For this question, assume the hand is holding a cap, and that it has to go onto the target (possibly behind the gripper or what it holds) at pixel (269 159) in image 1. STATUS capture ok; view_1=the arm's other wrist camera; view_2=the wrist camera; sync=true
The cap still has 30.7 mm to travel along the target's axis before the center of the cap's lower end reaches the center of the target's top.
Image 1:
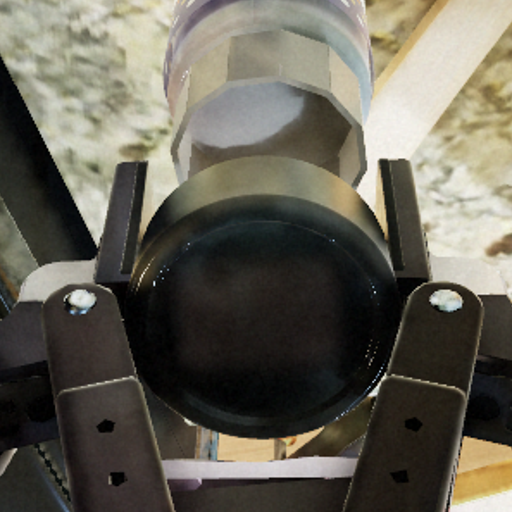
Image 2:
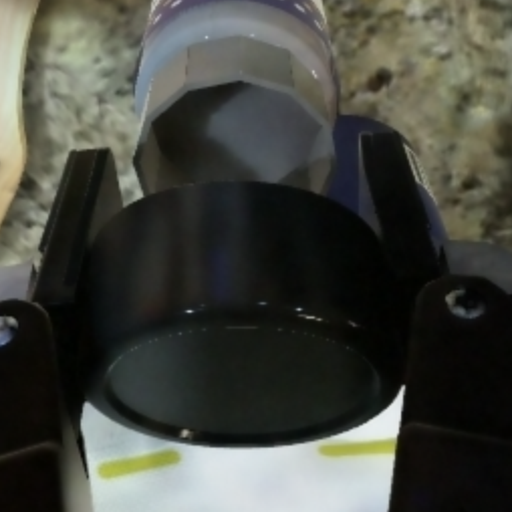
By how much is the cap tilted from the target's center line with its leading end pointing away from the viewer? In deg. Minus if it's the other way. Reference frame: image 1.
17
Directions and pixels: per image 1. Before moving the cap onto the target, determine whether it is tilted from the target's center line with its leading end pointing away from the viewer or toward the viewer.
Away
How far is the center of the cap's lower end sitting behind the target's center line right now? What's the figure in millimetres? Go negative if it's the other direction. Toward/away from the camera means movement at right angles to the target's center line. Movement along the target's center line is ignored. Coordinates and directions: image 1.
2.3
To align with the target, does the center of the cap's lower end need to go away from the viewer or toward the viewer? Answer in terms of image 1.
Toward
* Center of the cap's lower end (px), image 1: (266, 271)
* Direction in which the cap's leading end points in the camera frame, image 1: [0.00, -0.40, 0.92]
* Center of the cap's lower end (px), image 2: (236, 262)
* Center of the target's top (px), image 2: (235, 165)
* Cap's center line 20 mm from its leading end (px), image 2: (240, 386)
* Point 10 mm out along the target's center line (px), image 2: (235, 196)
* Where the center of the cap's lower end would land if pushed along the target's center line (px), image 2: (235, 155)
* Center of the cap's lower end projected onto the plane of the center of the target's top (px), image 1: (268, 169)
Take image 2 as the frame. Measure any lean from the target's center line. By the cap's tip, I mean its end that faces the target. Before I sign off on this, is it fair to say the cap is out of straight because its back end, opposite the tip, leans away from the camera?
Yes
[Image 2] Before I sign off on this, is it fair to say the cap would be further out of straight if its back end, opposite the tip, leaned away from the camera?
Yes
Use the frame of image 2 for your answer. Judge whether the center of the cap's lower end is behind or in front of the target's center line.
In front
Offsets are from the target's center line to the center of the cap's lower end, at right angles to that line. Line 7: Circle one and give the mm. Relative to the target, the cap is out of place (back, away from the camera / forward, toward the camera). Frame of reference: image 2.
Forward, toward the camera, 2.3 mm
